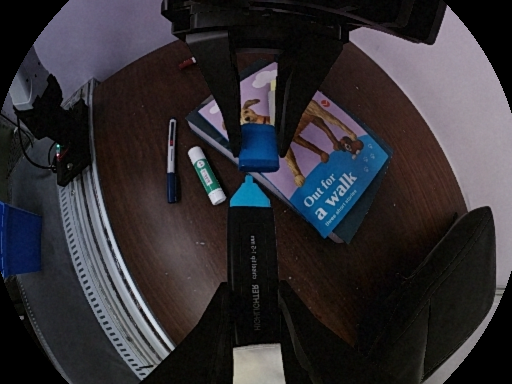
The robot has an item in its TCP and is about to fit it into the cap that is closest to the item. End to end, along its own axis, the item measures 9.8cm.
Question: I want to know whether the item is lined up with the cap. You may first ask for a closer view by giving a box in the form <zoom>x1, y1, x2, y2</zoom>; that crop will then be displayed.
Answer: <zoom>190, 150, 290, 250</zoom>
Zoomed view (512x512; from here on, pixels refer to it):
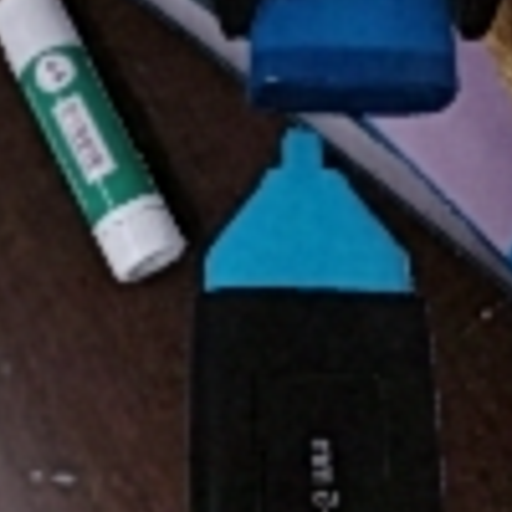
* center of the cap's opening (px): (353, 98)
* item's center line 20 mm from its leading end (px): (306, 271)
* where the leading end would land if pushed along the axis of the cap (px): (301, 100)
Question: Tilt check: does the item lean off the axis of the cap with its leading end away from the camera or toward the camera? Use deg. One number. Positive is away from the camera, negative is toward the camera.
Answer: 18
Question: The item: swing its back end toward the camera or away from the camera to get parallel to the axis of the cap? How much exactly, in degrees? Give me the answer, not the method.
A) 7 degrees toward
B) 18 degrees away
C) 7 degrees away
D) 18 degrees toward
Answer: B
